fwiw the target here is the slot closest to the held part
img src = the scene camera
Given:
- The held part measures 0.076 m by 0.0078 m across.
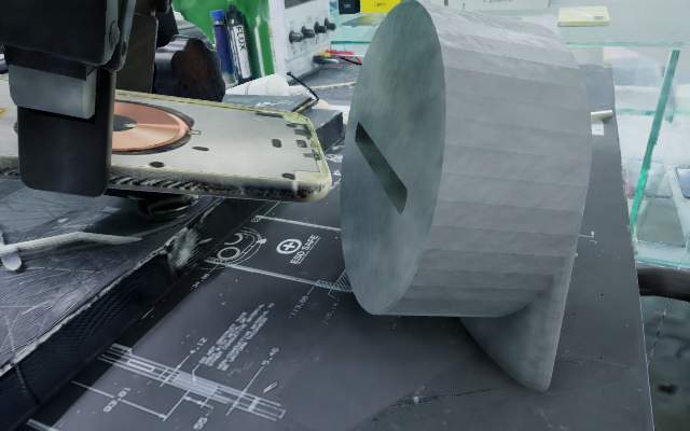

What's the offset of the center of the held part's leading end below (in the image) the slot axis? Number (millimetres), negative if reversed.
-1
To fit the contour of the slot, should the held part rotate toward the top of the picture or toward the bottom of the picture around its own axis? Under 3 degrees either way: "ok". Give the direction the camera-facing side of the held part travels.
ok
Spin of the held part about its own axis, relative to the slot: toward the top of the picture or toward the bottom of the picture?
Down
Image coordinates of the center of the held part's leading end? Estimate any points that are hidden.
(320, 152)
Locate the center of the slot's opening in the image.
(376, 161)
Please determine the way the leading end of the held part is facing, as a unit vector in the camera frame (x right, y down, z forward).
[0.97, 0.07, 0.25]
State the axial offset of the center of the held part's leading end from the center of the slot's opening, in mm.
22
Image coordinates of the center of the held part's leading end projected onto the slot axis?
(321, 155)
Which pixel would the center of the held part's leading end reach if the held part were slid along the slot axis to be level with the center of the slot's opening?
(375, 158)
